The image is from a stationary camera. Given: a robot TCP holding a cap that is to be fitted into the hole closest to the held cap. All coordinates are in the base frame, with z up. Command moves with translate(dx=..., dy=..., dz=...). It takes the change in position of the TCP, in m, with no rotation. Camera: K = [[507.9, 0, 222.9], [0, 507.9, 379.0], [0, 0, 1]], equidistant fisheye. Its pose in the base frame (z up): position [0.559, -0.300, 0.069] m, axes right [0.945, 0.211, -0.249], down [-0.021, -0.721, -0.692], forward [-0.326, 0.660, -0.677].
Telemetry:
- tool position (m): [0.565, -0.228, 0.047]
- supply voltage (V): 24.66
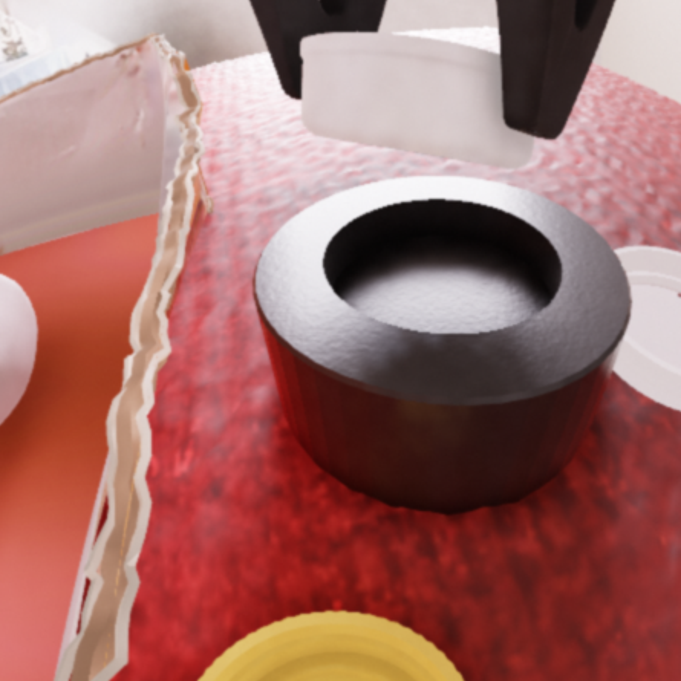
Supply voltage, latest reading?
24.66 V
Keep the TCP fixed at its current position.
translate(dx=0.000, dy=0.000, dz=0.000)
